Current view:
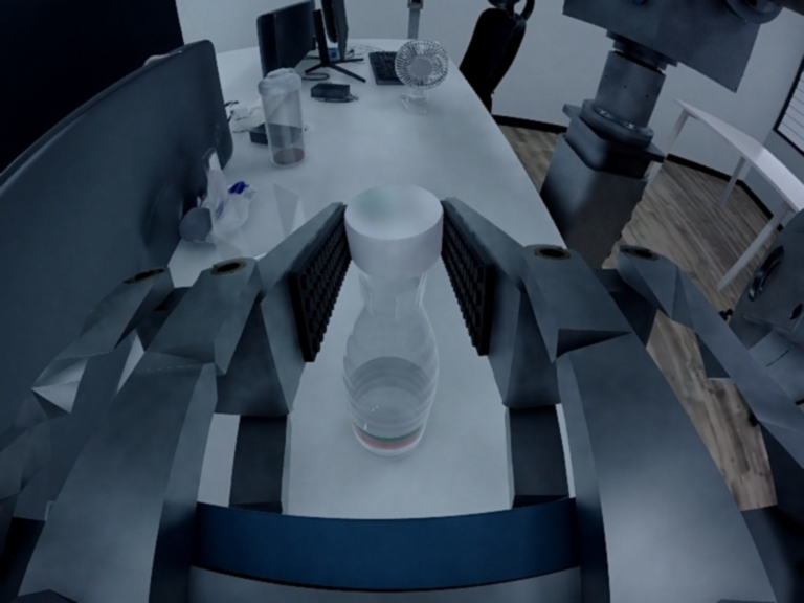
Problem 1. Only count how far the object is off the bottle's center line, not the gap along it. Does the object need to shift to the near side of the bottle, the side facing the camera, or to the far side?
far

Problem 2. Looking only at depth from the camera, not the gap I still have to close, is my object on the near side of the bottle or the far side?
It's on the near side.

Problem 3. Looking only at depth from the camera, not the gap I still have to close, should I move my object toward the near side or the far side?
Toward the far side.

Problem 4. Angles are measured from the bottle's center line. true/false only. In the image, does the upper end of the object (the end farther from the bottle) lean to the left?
true

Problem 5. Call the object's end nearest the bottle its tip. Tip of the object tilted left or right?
Right

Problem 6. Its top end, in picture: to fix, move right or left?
right
